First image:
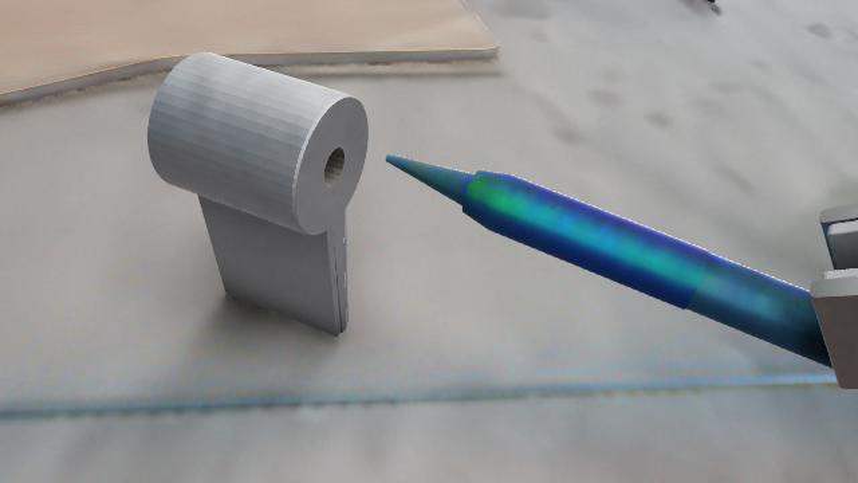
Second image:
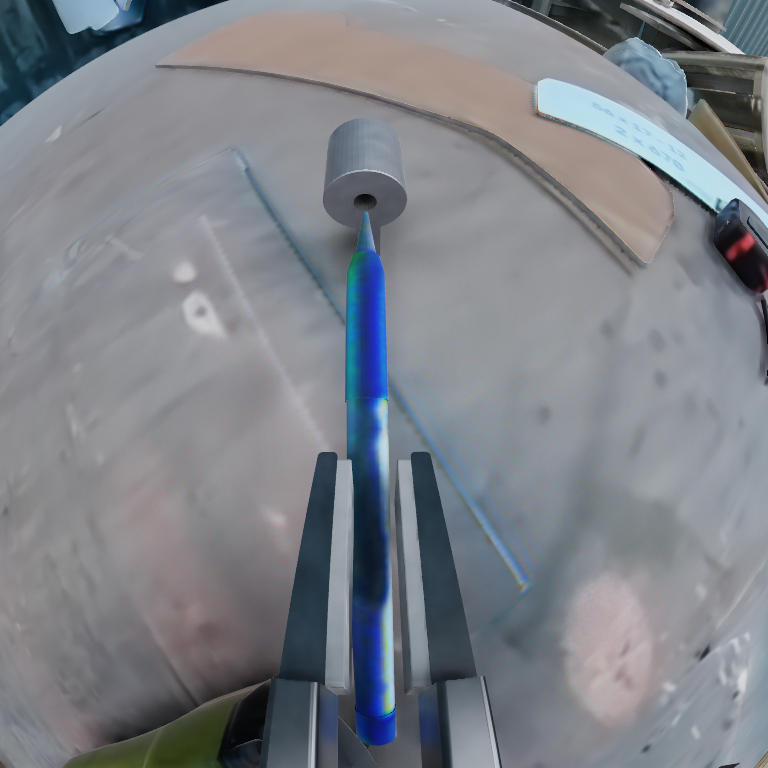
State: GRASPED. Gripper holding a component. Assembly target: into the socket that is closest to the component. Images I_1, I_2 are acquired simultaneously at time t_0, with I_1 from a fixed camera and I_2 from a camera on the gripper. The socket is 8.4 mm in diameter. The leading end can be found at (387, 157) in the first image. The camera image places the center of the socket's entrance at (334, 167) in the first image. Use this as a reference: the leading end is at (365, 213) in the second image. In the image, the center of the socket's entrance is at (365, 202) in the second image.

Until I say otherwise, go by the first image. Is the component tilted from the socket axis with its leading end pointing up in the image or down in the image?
Up

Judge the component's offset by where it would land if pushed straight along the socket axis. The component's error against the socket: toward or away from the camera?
Toward

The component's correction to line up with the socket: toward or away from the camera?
Away

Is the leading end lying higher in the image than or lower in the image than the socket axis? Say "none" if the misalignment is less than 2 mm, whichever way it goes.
Higher

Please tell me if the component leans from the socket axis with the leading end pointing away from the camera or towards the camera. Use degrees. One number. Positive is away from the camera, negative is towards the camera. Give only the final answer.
-2

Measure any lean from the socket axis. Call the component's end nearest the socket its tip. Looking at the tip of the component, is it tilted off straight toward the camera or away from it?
Toward
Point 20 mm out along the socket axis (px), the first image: (420, 196)
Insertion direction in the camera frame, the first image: [-0.91, -0.32, 0.28]
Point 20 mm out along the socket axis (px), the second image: (365, 243)
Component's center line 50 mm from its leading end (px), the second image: (366, 355)
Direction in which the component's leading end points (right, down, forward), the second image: [-0.02, -0.97, 0.25]
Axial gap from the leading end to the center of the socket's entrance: 12.2 mm
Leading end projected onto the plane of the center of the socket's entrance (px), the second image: (365, 189)
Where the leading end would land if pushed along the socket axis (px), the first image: (334, 140)
